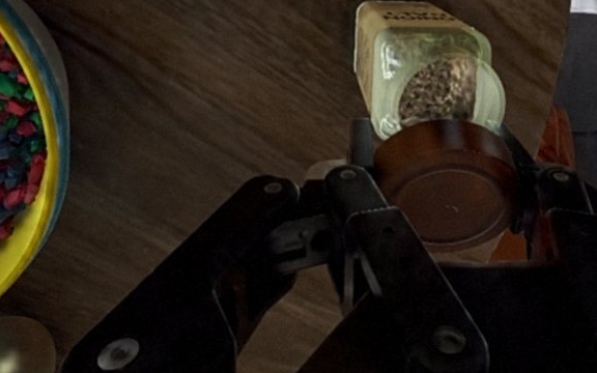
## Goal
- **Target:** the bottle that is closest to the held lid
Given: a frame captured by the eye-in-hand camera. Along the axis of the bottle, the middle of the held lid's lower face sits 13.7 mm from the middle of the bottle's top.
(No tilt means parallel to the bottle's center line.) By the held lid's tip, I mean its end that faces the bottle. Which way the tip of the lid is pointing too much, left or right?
It points too much to the right.
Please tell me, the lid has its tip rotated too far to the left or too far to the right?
Too far to the right.
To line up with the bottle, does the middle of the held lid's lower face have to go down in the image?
No
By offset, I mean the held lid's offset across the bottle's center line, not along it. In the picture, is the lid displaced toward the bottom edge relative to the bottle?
Yes
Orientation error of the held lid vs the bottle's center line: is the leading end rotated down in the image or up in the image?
Up
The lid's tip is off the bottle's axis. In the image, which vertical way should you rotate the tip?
Down
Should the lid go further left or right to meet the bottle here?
right
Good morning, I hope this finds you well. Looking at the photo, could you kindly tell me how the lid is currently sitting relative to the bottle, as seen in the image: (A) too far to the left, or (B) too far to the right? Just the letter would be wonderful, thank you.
A
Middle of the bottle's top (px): (449, 109)
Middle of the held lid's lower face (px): (440, 174)
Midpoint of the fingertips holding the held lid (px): (425, 140)
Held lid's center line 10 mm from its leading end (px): (445, 201)
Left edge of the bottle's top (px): (391, 112)
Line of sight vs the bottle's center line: 27.0°
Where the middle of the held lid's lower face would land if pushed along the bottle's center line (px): (429, 154)
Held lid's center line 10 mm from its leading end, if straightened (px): (449, 192)
